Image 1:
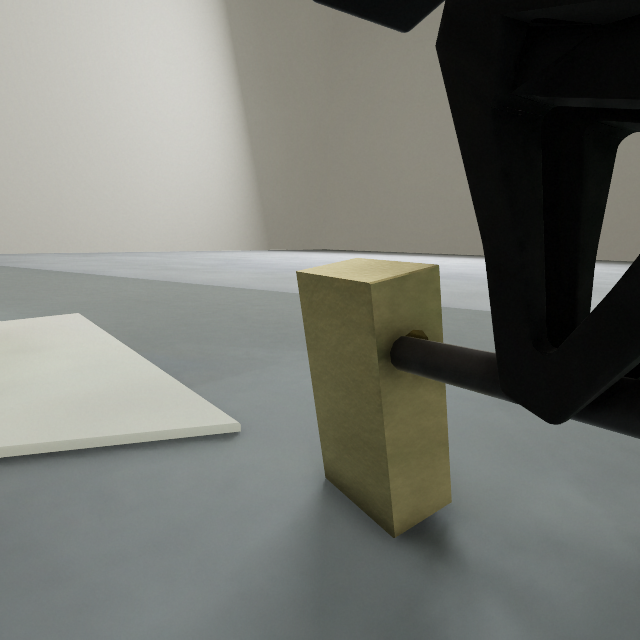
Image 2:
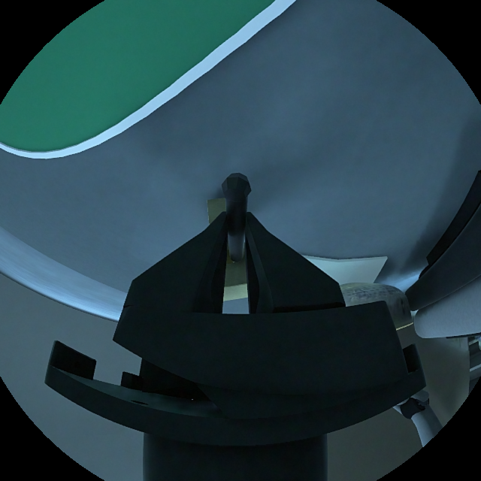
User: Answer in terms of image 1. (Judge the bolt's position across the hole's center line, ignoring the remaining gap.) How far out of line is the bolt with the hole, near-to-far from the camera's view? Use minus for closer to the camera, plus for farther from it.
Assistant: -5.6 mm
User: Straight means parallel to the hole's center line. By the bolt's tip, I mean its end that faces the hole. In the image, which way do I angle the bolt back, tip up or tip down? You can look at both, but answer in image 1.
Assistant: Tip up
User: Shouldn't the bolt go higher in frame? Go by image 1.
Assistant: Yes
